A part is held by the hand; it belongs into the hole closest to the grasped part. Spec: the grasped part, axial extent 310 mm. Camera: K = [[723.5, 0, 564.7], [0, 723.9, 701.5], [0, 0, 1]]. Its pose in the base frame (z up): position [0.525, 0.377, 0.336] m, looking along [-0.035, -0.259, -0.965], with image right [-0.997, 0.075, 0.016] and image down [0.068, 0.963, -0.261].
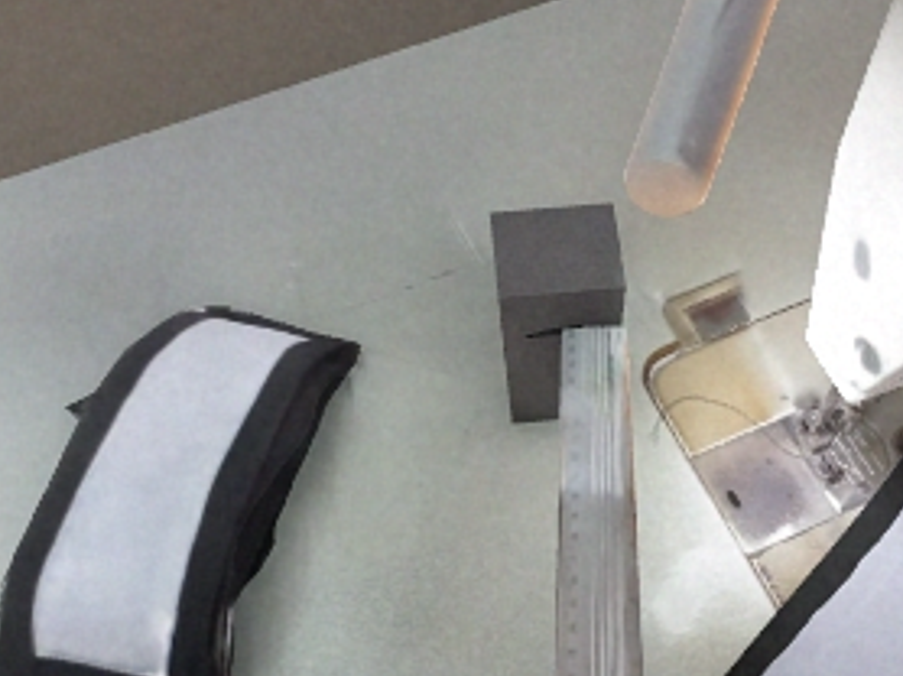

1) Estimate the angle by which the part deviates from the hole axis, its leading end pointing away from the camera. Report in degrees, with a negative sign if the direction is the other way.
13
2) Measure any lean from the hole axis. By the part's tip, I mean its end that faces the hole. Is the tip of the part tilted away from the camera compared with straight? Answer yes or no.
yes
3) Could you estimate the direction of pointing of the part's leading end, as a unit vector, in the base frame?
[-0.09, -0.97, -0.22]
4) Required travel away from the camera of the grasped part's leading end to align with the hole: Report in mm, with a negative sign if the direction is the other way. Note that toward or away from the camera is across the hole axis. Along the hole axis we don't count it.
0.7
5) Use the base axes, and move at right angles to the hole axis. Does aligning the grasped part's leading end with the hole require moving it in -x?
No
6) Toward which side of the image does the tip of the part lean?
Right
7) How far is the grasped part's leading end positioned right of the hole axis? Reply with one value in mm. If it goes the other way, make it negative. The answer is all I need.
16.0
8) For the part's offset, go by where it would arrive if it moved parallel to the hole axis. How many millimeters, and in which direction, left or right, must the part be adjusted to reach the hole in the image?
16.0 mm, left
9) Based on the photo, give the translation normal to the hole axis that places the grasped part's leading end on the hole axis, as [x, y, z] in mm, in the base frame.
[15.7, 0.5, -2.8]
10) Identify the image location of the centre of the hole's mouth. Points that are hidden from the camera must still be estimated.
x=558, y=331
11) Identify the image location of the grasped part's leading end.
x=594, y=328
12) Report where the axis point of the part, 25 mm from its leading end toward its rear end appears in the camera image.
x=594, y=365
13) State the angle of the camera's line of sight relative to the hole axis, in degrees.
48
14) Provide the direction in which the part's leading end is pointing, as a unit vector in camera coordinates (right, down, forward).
[0.01, -0.88, 0.47]
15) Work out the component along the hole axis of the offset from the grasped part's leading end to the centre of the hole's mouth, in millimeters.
2.5
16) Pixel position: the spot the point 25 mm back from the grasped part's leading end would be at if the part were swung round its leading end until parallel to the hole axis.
x=600, y=375
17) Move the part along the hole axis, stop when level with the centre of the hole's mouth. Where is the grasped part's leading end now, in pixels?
x=593, y=324
